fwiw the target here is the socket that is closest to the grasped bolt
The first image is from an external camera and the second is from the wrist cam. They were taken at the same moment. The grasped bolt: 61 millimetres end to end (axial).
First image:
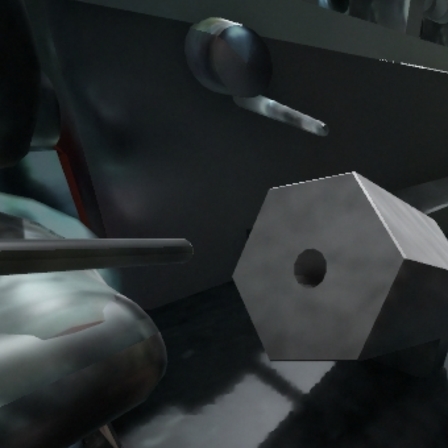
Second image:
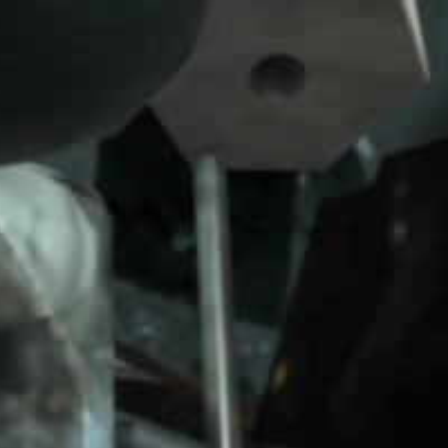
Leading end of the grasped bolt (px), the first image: x=186, y=250
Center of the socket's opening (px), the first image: x=310, y=268
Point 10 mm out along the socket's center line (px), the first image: x=274, y=263
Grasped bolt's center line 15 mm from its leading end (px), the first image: x=81, y=254
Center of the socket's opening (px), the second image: x=277, y=77
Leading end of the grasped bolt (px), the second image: x=209, y=161
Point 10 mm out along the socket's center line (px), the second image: x=281, y=127
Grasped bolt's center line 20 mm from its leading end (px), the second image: x=216, y=295
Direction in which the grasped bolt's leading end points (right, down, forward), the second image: [-0.02, -0.96, 0.28]
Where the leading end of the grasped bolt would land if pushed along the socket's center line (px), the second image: x=206, y=63
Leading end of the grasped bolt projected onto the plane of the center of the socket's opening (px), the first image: x=270, y=262
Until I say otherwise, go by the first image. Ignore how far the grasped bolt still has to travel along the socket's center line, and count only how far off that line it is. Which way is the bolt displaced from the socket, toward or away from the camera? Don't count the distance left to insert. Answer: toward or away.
away
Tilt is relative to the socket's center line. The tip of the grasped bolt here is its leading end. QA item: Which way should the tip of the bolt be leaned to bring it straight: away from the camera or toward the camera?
The tip should be leaned 4° toward the camera.
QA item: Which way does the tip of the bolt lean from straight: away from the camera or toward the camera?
The tip leans 4° away from the camera.
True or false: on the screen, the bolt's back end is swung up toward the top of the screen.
False
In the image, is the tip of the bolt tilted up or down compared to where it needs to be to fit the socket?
up
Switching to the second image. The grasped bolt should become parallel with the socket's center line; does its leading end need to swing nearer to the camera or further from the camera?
Further
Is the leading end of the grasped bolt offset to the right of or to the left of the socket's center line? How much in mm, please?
Left, 10.3 mm
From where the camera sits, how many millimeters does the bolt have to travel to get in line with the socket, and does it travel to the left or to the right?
10.3 mm, to the right
